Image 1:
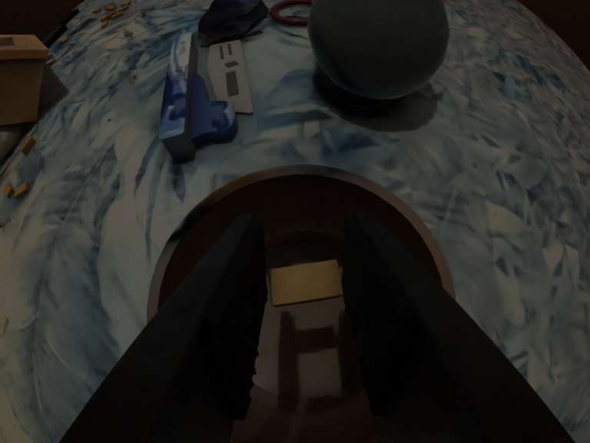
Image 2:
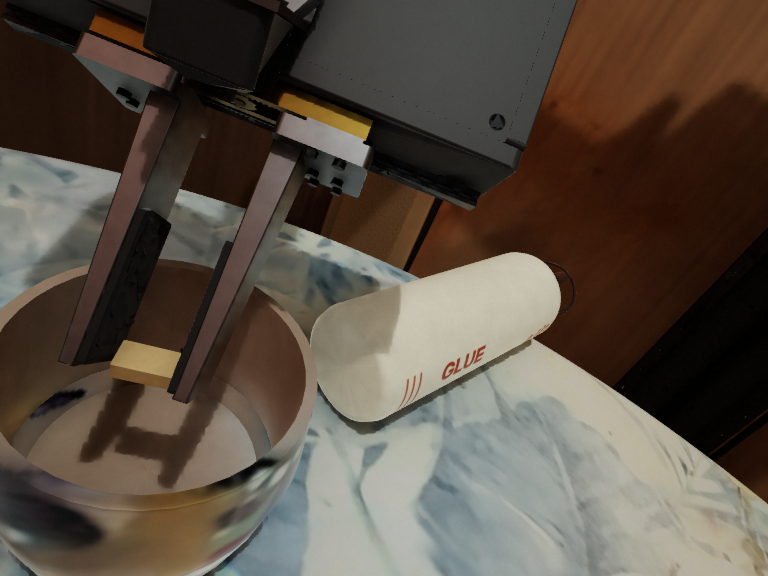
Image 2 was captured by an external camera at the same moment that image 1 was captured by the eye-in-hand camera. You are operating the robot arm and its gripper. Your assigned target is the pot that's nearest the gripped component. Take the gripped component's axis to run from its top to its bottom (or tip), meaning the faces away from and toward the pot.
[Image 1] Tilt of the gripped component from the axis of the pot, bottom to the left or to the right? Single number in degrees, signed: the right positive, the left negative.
0
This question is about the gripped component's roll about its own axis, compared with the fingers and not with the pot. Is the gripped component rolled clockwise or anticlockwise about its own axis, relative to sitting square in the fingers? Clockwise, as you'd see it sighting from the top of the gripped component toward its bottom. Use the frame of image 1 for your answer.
Anticlockwise
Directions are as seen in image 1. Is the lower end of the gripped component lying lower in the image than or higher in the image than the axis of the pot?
Higher
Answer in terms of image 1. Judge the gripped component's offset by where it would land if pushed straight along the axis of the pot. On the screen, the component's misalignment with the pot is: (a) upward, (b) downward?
(a) upward
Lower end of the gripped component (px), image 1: (304, 285)
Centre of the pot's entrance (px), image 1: (301, 311)
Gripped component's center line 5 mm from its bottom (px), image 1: (305, 282)
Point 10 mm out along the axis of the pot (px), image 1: (301, 308)
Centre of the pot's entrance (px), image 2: (165, 358)
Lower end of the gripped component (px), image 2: (150, 371)
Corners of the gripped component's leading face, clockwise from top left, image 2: (123, 351), (188, 367), (178, 392), (108, 377)
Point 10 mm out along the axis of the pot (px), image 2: (168, 336)
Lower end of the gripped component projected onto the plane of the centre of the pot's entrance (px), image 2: (150, 373)
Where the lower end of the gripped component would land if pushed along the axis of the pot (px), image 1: (304, 286)
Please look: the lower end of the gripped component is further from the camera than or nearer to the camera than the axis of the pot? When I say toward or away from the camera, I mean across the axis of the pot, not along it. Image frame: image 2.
Nearer
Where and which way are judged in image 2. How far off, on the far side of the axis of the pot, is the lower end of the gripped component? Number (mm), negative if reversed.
-6.5
